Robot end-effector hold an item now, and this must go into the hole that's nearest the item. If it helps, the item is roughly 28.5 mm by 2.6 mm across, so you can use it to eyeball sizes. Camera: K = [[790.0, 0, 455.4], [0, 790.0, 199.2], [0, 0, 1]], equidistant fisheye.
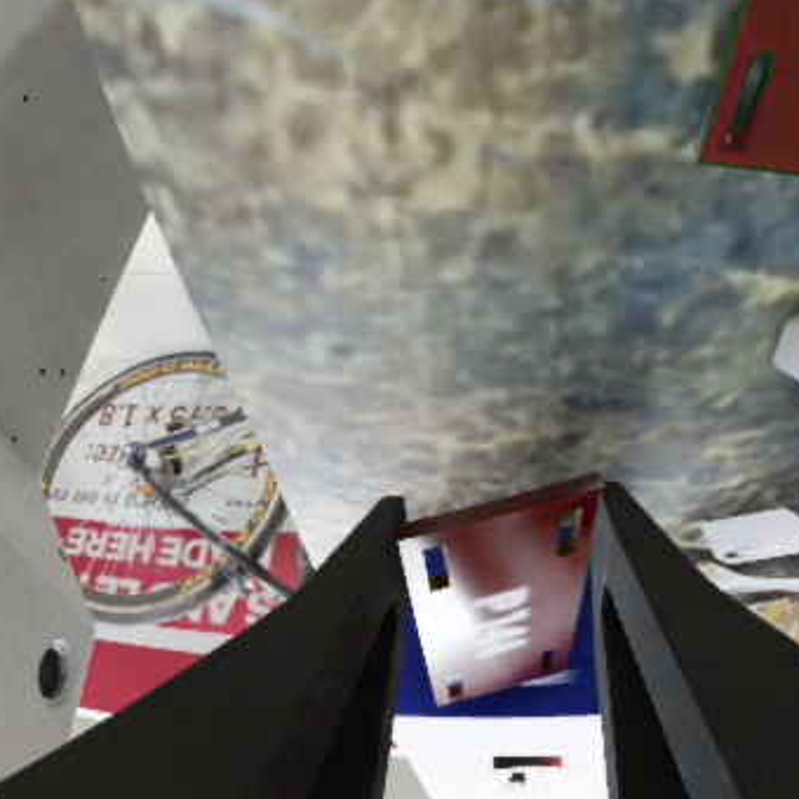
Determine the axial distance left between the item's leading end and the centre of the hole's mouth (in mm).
2.6 mm

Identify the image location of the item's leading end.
[500, 684]

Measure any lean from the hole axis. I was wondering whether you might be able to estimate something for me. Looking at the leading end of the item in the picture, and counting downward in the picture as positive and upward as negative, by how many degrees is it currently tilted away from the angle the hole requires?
+3°

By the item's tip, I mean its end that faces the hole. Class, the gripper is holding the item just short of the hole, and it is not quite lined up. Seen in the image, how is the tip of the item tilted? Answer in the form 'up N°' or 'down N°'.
down 3°

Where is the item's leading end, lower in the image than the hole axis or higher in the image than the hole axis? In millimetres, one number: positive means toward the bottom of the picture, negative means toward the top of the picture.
2.1

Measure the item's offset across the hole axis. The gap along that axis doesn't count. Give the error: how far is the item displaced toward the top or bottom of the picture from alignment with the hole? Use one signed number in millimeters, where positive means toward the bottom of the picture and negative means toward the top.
+2.1 mm

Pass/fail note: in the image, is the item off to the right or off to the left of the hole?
Off to the left

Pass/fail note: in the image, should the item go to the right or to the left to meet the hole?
To the right

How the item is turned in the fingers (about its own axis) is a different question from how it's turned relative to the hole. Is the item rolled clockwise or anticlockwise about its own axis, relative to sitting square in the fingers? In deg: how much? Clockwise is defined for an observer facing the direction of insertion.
Anticlockwise, 18 degrees

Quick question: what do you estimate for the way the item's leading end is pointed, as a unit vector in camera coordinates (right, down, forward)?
[0.04, 0.79, 0.61]

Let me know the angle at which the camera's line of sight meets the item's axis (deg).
17 degrees

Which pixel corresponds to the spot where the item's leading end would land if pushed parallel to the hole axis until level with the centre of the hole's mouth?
[500, 687]

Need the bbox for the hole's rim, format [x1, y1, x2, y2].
[445, 669, 579, 684]

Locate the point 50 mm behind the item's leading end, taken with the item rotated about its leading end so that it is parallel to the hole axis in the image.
[504, 609]

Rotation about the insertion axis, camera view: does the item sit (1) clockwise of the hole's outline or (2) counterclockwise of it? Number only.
2

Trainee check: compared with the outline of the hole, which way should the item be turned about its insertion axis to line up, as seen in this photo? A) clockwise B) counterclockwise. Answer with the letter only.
A

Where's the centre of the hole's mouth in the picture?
[512, 678]

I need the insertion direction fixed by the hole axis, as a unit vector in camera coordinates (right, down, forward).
[0.03, 0.76, 0.65]

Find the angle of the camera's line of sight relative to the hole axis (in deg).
15 degrees

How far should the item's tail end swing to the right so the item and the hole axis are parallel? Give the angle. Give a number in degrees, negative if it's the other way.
1
